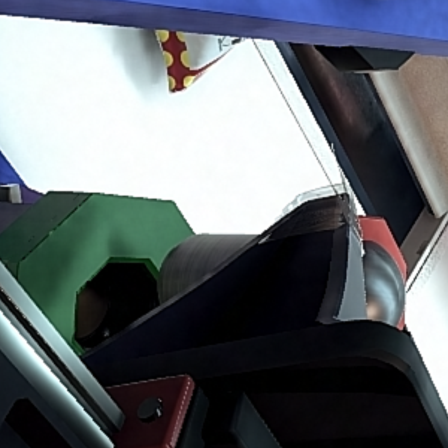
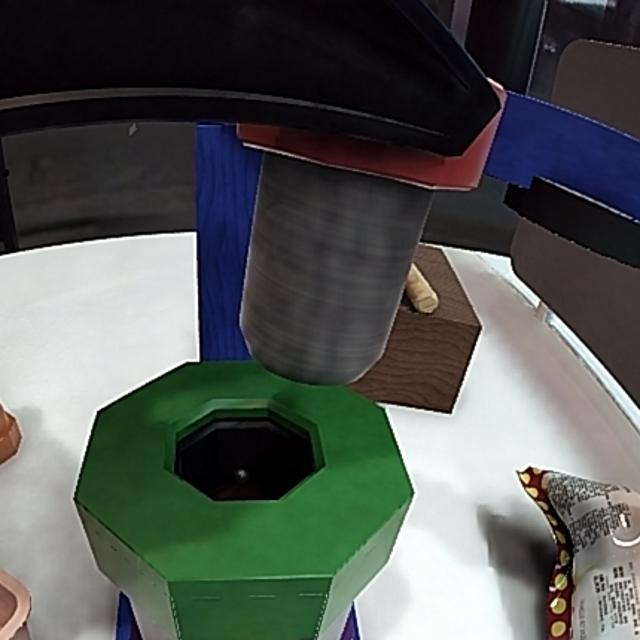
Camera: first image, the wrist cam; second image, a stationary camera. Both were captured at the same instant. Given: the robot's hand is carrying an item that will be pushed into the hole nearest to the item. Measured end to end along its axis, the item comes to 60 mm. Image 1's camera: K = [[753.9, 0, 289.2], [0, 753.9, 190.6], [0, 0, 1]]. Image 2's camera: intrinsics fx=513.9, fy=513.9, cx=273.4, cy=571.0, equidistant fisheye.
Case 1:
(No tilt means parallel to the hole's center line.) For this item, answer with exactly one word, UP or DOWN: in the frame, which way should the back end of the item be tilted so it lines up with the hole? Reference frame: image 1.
DOWN

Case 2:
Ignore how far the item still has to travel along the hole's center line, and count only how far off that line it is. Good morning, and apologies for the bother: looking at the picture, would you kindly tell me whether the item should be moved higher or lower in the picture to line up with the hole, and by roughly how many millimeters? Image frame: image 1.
Lower, by 10.9 mm

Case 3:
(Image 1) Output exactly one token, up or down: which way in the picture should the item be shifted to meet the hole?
down

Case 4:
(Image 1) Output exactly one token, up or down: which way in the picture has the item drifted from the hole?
up

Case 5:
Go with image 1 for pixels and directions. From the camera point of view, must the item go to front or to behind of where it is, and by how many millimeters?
To front, 3.1 mm

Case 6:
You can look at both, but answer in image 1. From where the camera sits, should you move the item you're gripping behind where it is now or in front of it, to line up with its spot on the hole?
In front

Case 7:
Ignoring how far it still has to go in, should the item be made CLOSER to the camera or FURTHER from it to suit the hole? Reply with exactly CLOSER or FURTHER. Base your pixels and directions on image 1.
CLOSER

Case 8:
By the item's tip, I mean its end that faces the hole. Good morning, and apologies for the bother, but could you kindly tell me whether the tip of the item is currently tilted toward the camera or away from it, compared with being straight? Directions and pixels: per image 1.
Toward
